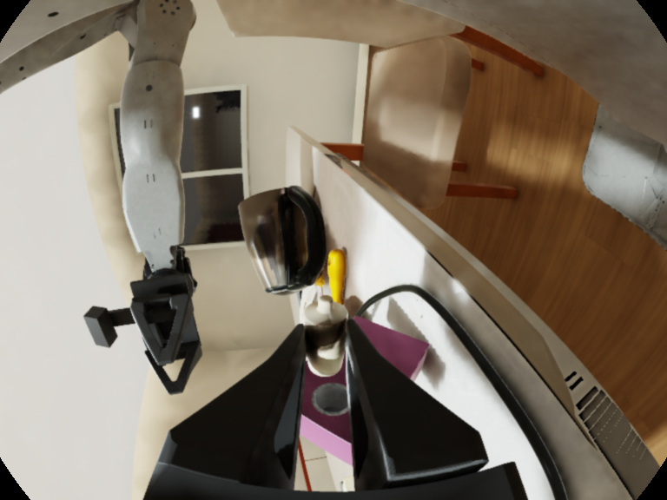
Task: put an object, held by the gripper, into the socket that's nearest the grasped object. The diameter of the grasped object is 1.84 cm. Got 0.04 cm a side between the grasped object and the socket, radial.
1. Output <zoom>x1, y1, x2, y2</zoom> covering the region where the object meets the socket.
<zoom>230, 270, 410, 450</zoom>
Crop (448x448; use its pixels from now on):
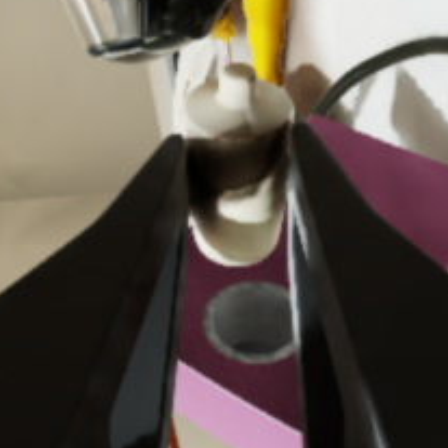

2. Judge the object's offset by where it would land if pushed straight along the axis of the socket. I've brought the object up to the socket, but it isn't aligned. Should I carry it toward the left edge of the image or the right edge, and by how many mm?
The right edge, 5 mm

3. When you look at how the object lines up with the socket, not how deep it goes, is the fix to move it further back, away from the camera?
Yes

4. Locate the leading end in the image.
(236, 237)

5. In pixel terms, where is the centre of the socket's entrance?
(256, 320)

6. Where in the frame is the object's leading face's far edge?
(237, 209)

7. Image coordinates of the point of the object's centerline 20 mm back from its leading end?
(237, 160)

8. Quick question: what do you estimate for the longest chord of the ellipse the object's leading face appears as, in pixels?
83 px

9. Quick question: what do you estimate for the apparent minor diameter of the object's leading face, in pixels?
60 px

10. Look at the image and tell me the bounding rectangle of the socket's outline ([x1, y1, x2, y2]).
[212, 288, 299, 355]

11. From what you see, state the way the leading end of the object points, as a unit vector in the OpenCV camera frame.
[-0.03, 0.92, 0.39]

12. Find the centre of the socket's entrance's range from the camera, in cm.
15.7 cm

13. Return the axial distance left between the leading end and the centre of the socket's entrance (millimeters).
30 mm

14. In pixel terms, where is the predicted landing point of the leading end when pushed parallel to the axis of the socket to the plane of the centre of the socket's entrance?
(235, 327)

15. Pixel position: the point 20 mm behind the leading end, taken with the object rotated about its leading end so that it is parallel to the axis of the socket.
(237, 160)
